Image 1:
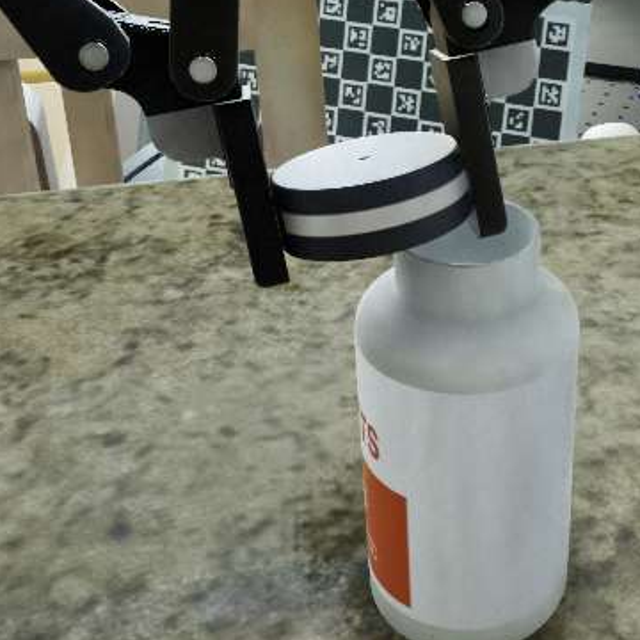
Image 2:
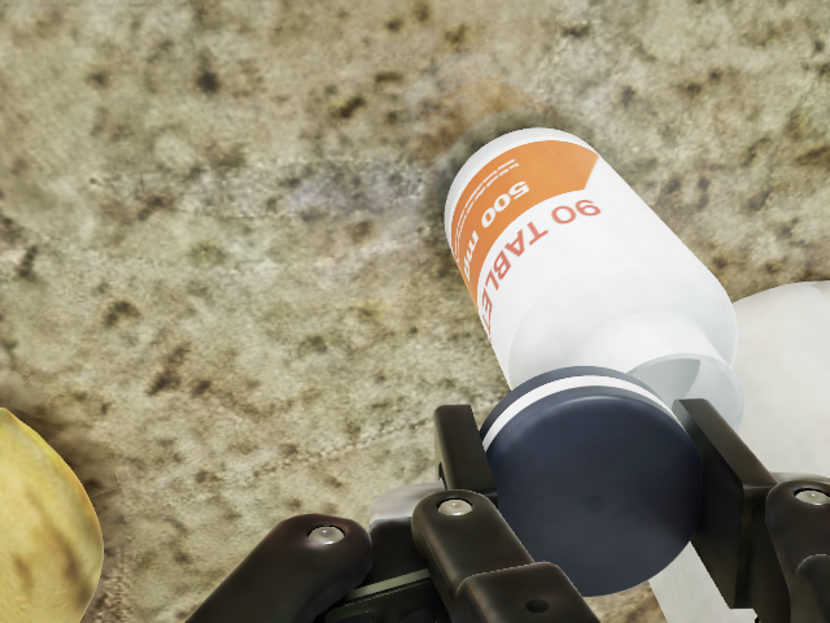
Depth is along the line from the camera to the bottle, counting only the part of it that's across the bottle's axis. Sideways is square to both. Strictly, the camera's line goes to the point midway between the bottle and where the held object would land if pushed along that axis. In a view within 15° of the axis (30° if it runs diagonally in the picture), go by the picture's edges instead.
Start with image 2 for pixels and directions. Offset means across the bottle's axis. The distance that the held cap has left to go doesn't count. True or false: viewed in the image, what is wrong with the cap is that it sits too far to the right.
False
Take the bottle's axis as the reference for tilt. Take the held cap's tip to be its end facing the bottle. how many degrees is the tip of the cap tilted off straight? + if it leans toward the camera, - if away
-14°
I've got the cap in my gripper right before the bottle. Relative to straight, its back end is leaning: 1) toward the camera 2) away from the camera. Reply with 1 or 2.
1
